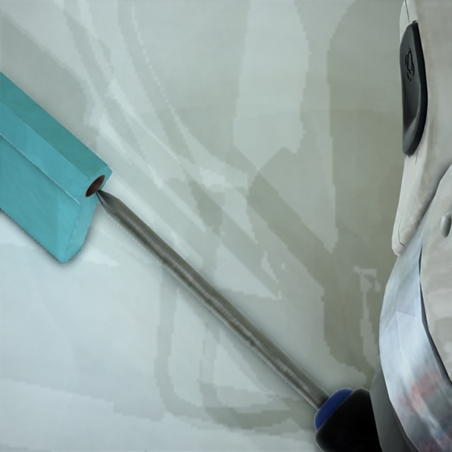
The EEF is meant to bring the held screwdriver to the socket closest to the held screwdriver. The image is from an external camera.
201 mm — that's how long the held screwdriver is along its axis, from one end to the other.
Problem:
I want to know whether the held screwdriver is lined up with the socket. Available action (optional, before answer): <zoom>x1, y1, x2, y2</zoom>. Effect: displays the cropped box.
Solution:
<zoom>60, 160, 160, 260</zoom>
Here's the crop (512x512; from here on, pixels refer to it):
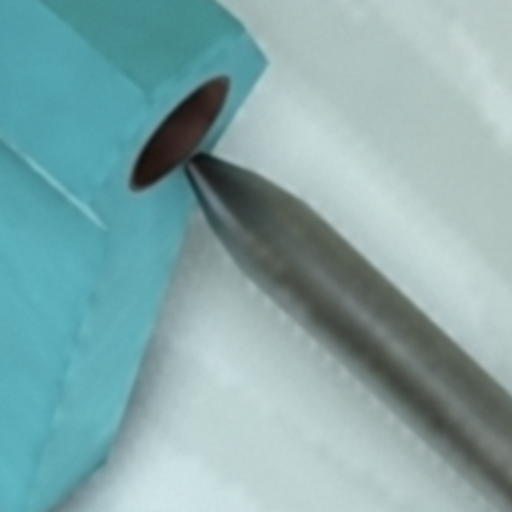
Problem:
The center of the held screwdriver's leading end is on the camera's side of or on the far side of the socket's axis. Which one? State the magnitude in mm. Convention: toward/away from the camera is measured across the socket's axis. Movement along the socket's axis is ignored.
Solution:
4.8 mm to the far side
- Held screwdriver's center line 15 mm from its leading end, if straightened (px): (360, 308)
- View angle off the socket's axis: 74°
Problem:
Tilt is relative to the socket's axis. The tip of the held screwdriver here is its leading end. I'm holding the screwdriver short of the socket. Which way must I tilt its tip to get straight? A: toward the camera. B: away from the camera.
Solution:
B
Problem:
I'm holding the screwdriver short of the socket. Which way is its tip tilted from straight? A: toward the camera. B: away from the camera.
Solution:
A
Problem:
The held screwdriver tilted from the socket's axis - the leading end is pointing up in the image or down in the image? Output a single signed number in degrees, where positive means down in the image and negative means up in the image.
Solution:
-1
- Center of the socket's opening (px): (179, 133)
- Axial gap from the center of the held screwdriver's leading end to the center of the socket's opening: 0.3 mm
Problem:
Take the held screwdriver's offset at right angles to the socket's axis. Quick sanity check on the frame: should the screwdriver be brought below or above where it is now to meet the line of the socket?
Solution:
Above
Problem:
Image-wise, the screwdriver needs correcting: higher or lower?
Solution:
Higher
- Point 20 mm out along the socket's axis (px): (408, 333)
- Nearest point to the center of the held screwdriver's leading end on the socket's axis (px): (183, 136)
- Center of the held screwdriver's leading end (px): (191, 160)
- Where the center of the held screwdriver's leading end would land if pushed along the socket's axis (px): (187, 156)
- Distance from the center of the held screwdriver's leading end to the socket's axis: 4.9 mm
